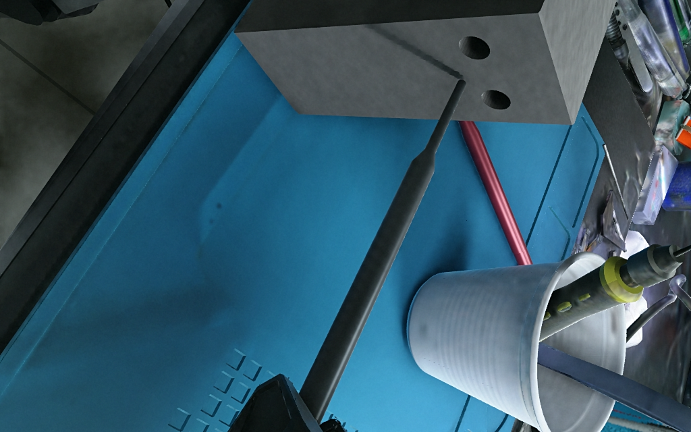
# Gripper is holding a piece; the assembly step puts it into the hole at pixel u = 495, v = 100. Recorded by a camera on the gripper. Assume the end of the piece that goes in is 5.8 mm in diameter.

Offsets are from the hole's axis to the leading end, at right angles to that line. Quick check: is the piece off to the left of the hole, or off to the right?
It's off to the left.
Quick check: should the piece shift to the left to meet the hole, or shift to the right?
It should shift to the right.
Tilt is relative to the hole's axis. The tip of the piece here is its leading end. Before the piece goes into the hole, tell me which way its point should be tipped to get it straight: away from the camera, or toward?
Toward
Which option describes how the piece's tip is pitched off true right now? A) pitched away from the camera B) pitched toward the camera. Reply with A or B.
A
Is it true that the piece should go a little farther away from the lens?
Yes
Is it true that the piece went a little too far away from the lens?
No
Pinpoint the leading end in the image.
[461, 83]
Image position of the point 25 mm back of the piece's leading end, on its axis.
[433, 144]
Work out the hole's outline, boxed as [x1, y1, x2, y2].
[481, 90, 510, 109]
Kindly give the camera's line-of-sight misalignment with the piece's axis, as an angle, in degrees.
39
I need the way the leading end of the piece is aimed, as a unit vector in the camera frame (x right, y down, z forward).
[0.39, -0.72, 0.58]
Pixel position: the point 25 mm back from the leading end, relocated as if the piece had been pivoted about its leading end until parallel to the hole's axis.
[428, 159]
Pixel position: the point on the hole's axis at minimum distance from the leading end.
[493, 105]
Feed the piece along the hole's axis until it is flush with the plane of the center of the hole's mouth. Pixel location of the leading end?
[464, 78]
